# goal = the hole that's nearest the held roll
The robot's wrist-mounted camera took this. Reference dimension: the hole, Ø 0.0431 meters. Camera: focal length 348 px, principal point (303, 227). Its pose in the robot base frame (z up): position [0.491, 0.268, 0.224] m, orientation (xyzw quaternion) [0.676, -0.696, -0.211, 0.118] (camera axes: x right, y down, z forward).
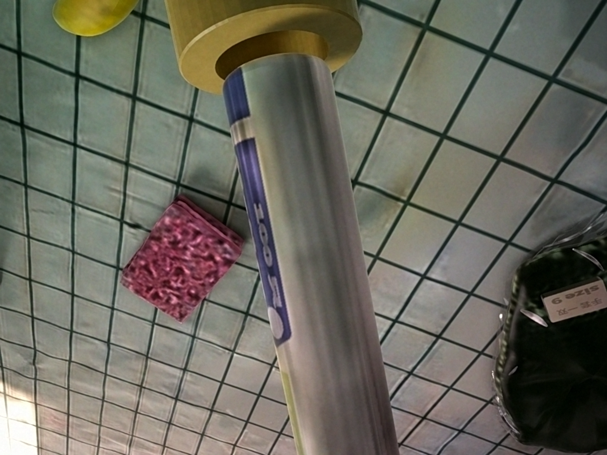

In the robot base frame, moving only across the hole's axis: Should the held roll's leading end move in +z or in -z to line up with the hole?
-z
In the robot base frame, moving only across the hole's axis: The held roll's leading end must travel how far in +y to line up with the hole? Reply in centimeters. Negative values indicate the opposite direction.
0.1
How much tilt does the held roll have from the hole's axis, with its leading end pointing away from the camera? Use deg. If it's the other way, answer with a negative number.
-0.8
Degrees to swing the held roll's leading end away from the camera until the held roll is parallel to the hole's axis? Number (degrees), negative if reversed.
0.8
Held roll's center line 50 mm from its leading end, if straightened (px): (303, 214)
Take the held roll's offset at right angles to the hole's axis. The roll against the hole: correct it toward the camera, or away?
away
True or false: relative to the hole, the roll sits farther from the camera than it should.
False
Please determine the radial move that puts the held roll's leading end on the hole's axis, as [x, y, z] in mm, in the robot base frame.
[-3.8, 1.1, -8.4]
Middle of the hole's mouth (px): (273, 62)
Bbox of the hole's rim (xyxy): [214, 30, 329, 85]
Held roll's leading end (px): (275, 74)
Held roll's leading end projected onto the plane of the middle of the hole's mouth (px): (270, 50)
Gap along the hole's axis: 0.8 cm
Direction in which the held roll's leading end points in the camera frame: [-0.19, -0.98, -0.06]
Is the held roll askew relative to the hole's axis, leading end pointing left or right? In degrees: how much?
Right, 0.5°
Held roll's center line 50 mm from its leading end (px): (302, 214)
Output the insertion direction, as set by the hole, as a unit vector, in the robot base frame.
[0.90, 0.19, -0.38]
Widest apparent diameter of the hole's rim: 116 px
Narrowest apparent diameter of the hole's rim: 51 px
